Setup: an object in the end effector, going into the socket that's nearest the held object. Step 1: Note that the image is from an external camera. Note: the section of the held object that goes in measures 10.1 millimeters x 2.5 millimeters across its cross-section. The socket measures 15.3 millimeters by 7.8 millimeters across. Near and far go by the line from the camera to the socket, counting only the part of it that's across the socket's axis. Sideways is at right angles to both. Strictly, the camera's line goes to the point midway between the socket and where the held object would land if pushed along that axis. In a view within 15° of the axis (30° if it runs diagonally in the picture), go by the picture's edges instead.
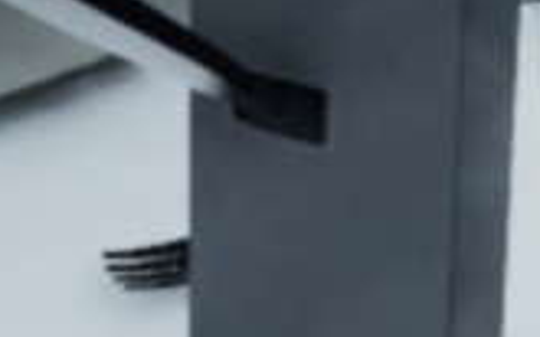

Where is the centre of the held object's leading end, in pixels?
[270, 108]
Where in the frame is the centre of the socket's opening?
[277, 106]
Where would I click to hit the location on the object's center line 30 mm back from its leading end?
[133, 35]
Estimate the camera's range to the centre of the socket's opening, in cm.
8.7 cm
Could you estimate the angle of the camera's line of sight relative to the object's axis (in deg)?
29 degrees
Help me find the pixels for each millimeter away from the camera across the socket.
5.8
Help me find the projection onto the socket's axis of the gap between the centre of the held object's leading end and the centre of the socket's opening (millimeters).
1.7 mm
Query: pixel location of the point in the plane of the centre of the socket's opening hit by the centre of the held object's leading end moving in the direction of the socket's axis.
[278, 104]
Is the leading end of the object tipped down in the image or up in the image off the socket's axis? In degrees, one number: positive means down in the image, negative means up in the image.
22
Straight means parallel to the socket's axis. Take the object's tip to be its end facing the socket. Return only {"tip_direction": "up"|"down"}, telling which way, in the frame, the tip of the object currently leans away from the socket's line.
{"tip_direction": "down"}
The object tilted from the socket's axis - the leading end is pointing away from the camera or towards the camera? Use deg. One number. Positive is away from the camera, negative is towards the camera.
23
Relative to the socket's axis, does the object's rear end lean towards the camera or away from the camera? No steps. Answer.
towards
